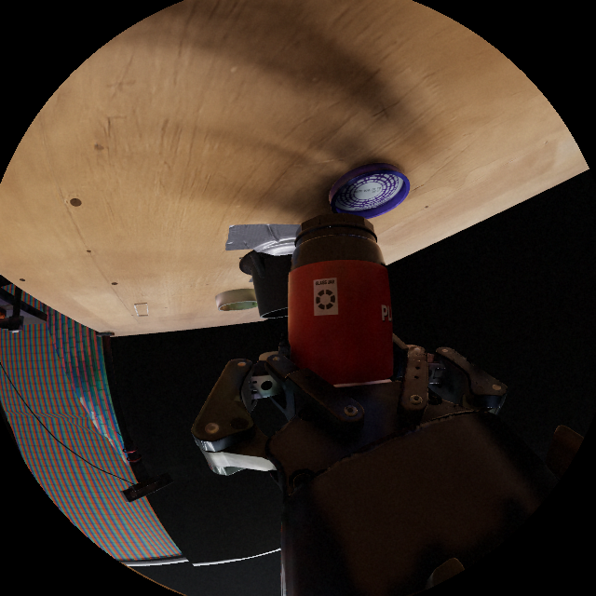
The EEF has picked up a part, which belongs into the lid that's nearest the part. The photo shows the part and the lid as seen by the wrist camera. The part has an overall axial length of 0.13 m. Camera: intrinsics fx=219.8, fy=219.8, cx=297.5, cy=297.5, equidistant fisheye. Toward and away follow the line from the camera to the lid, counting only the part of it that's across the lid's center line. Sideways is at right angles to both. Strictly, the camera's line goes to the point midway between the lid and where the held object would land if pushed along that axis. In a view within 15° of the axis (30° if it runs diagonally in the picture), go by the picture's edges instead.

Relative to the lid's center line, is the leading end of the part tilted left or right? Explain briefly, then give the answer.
Leading end at (334, 231)
50 mm back along its center line: (339, 296)
If it were straight, that would be at (352, 294)
The difference has a component of 12.7 px left
At about 1.39 px/mm, that's 12.7 / 1.39 = 9.1 mm
Its back end leans asin(9.1 / 50) = 10° that way, so its leading end points right
So: Right

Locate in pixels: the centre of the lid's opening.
(371, 198)

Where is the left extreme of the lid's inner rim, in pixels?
(335, 209)

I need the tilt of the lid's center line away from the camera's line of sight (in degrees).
60

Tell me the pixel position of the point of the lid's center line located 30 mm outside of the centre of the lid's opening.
(384, 231)

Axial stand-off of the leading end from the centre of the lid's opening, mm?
18.5 mm

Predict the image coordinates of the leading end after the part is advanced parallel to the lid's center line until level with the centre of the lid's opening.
(328, 212)
